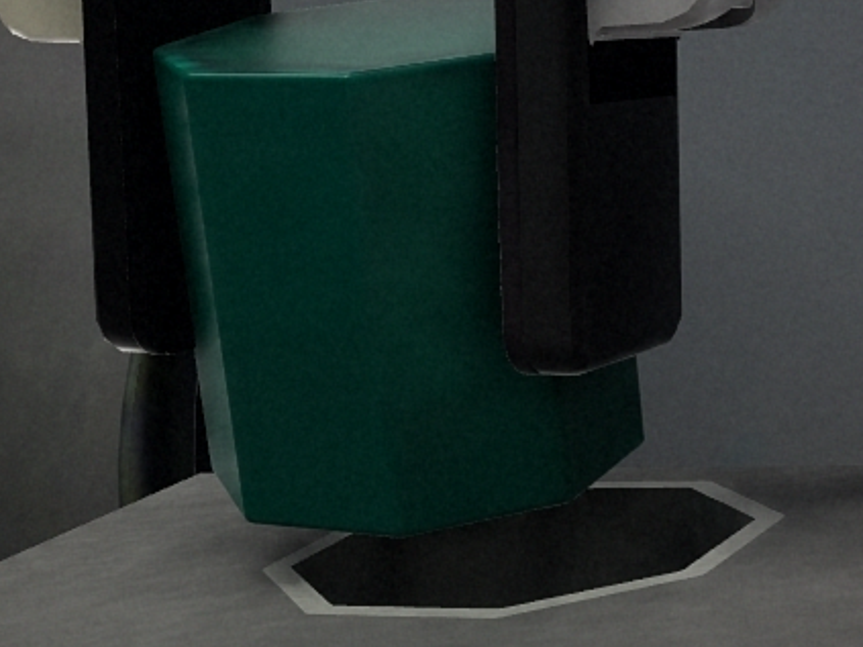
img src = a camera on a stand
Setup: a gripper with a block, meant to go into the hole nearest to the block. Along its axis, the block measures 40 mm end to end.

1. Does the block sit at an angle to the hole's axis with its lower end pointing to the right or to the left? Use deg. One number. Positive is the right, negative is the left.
-1

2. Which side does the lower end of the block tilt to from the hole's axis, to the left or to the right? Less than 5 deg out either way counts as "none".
none

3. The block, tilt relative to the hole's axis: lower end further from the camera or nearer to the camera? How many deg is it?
Further, 7 deg

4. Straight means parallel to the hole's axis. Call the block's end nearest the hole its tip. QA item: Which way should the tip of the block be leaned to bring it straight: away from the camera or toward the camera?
The tip should be leaned 7° toward the camera.

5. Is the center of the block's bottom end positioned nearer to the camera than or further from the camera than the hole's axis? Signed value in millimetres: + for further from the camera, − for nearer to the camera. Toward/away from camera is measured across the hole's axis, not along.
7.3

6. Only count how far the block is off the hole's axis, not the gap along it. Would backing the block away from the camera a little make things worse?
Yes

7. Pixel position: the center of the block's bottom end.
(426, 458)

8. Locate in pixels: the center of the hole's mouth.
(521, 543)

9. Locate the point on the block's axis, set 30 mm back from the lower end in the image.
(391, 137)

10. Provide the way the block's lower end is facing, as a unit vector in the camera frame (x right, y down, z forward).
[0.10, 0.96, 0.27]

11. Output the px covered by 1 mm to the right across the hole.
11.3

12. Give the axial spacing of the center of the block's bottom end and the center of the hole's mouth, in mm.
7.2 mm

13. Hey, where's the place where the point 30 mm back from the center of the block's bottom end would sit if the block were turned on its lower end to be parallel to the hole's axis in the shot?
(383, 132)

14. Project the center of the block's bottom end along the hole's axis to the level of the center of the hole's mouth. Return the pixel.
(437, 534)
